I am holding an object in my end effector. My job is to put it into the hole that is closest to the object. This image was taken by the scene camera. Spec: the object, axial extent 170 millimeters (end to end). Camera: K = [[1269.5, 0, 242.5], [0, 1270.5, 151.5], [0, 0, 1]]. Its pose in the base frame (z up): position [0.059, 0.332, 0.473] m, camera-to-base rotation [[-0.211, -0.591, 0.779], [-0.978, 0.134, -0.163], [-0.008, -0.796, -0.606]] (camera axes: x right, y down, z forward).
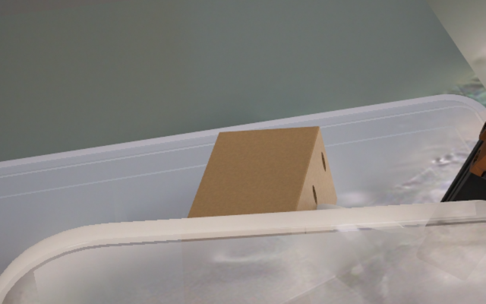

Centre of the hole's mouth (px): (314, 194)
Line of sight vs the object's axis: 82 deg
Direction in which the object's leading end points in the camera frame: [-0.95, -0.24, 0.21]
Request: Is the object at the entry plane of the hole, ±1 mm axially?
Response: Yes
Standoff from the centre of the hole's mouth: 0.4 mm
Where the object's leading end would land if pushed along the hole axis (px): (316, 207)
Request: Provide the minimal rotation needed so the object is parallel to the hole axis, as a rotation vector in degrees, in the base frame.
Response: [-15, 8, 5]
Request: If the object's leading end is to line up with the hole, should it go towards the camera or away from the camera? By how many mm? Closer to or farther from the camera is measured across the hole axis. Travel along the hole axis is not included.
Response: Towards, 1.3 mm
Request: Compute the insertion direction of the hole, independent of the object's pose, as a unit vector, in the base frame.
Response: [0.41, 0.88, -0.22]
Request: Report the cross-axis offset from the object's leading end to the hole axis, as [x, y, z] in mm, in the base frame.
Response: [2.4, 0.1, 4.7]
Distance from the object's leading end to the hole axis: 5.2 mm
